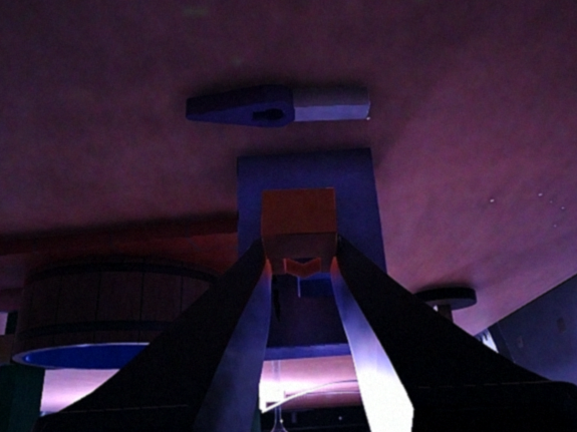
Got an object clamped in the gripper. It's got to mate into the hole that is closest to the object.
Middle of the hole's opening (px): [330, 279]
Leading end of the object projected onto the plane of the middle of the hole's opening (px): [304, 282]
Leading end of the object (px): [303, 273]

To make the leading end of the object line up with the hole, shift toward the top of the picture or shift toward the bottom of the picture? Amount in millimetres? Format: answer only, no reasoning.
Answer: Up, 0.9 mm

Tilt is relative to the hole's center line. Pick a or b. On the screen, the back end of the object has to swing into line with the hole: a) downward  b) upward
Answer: a

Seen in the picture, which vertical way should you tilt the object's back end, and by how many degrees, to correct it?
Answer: Down, 8.6°
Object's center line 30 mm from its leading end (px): [300, 229]

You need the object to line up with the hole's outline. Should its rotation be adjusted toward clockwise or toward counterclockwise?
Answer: It should be adjusted toward counterclockwise.

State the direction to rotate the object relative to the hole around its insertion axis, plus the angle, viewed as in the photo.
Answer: counterclockwise, 2.0°
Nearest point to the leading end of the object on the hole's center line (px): [330, 271]
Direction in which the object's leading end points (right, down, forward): [0.03, 0.51, 0.86]

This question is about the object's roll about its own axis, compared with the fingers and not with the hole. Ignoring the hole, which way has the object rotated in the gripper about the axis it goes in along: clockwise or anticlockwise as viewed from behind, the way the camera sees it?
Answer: clockwise

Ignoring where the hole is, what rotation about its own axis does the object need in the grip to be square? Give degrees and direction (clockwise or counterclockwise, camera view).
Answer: 1.9° counterclockwise
